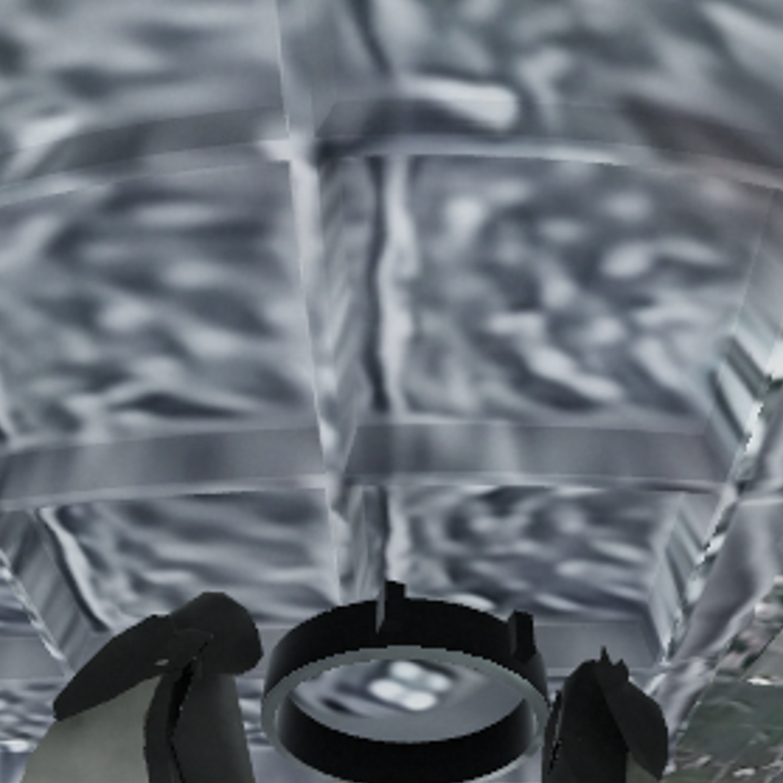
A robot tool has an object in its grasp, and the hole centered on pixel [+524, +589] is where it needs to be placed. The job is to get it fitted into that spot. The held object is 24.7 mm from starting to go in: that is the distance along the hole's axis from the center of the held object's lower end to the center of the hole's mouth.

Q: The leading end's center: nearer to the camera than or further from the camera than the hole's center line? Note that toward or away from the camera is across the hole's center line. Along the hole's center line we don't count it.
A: nearer

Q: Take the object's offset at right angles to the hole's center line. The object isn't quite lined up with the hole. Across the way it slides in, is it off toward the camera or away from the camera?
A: toward

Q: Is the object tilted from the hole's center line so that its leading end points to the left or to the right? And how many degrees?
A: right, 1 degree

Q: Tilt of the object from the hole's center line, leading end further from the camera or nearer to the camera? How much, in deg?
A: nearer, 1 degree

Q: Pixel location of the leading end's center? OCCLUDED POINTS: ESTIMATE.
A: (406, 670)

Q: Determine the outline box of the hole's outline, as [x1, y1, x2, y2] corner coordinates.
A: [344, 486, 721, 669]

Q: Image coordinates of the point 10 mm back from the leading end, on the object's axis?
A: (405, 722)

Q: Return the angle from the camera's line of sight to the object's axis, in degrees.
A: 56 degrees

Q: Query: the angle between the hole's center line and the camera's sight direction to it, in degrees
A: 50 degrees

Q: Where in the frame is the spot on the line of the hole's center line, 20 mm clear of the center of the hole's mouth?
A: (533, 673)

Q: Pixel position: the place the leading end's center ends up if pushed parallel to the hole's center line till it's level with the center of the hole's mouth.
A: (406, 562)
